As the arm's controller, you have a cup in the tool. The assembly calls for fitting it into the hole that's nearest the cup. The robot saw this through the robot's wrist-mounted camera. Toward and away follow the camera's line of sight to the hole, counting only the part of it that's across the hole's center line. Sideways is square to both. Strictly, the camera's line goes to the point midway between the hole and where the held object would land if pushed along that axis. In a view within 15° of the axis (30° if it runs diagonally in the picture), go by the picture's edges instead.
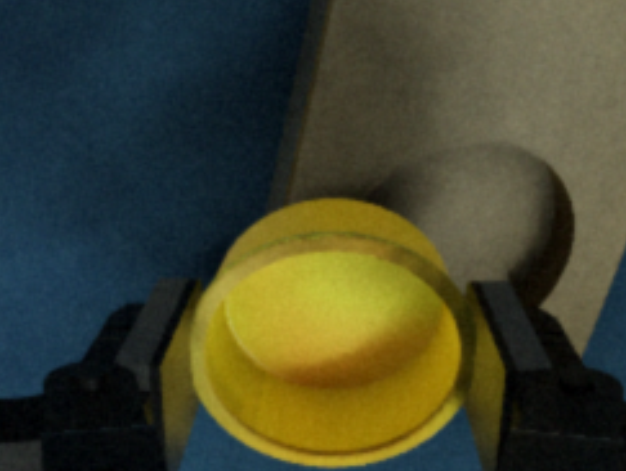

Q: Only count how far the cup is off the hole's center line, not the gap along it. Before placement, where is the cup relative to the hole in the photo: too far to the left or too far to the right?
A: It's too far to the left.
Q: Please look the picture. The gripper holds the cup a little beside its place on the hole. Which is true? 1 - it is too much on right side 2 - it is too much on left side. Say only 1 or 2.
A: 2
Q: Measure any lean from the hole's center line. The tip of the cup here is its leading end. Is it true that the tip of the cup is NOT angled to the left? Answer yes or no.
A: yes
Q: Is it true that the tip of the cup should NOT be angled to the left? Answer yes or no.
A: no
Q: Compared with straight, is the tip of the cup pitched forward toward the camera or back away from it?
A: The tip is pitched back away from the camera.
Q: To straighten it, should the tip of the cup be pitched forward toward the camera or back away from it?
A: The tip should be pitched forward toward the camera.
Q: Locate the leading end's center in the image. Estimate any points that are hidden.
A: (333,299)
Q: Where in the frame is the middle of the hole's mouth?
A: (462,252)
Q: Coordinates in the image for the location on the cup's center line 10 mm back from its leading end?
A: (332,331)
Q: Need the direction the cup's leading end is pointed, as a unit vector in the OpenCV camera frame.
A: [0.04, -0.32, 0.95]
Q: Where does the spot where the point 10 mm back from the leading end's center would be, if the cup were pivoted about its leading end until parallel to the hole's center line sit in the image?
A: (343,331)
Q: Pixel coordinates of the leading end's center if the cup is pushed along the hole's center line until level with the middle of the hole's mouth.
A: (324,275)
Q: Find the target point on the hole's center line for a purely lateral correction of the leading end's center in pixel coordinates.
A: (476,275)
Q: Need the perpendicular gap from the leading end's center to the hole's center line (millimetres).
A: 27
